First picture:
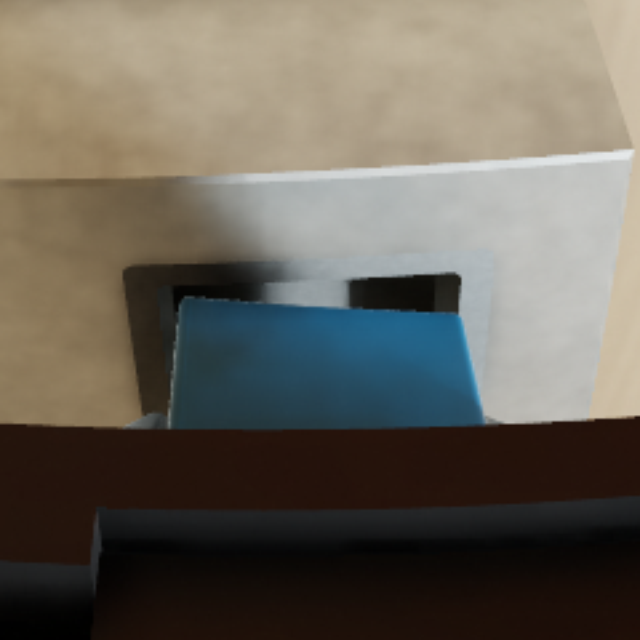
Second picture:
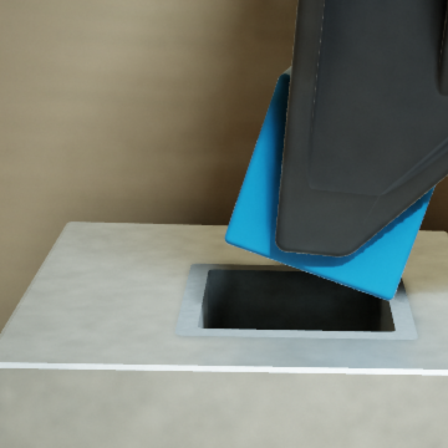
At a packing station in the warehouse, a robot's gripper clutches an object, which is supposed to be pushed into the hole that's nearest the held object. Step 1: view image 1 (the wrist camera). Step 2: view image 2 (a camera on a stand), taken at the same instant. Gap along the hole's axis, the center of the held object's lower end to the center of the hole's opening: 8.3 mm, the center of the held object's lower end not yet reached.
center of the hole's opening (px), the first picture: (311, 374)
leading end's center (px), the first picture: (309, 415)
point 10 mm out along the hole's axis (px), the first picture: (316, 443)
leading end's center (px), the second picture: (315, 252)
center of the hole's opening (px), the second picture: (296, 298)
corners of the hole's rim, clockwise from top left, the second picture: (208, 269), (382, 273), (396, 332), (197, 328)
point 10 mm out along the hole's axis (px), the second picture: (298, 243)
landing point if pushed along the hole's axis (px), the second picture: (313, 298)
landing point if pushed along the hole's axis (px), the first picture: (305, 358)
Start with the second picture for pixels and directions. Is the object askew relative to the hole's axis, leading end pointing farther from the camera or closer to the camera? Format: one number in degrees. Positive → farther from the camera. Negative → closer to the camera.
-1
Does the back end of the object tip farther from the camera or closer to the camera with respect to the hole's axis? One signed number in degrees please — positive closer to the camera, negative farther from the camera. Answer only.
-1
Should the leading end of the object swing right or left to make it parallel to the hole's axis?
right
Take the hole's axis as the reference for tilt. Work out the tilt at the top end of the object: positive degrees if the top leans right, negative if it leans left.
+17°
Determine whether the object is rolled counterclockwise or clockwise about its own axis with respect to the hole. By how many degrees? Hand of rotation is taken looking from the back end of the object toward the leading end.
clockwise, 7 degrees
